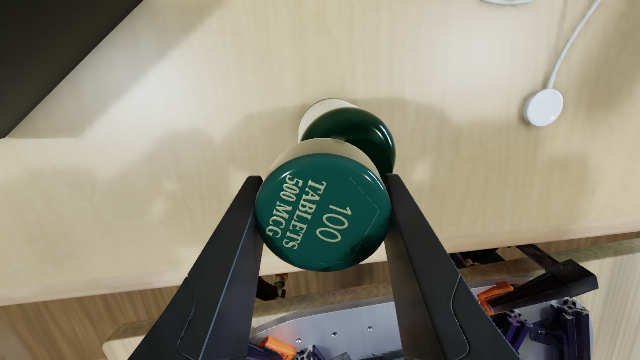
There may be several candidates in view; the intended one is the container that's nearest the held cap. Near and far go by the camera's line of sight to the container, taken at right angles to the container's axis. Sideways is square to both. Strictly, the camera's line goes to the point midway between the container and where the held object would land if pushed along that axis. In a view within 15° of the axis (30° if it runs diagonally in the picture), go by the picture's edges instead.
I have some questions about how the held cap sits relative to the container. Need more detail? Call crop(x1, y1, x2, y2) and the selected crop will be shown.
crop(150, 40, 430, 320)
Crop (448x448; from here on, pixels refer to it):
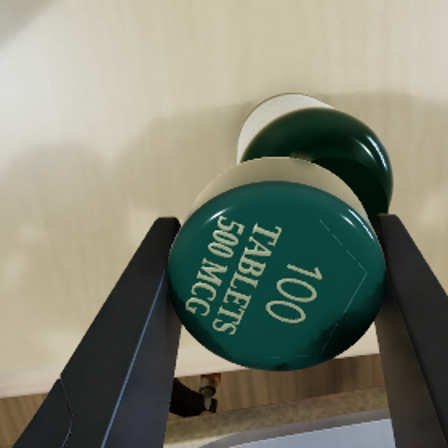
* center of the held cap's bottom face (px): (277, 245)
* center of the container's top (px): (330, 215)
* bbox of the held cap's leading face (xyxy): [185, 155, 370, 321]
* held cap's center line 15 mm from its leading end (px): (275, 282)
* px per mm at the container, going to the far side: 3.6
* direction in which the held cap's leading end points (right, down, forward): [0.03, -0.41, 0.91]
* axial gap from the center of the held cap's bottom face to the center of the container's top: 22.1 mm
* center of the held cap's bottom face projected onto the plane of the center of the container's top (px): (270, 213)
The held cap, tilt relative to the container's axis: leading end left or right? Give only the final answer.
right
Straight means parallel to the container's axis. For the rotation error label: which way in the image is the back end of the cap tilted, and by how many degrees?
Left, 7°
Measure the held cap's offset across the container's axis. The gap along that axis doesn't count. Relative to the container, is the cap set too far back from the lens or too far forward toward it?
Too far forward toward the lens, 6.5 mm.
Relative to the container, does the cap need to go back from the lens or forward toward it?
Back from the lens, 6.5 mm.
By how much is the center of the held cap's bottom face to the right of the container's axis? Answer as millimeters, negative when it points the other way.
-14.3
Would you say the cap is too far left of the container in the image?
Yes
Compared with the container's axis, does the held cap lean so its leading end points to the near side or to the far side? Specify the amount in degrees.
near side, 3°
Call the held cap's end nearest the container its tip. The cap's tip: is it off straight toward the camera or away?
Toward, by 3°.
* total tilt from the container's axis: 7°
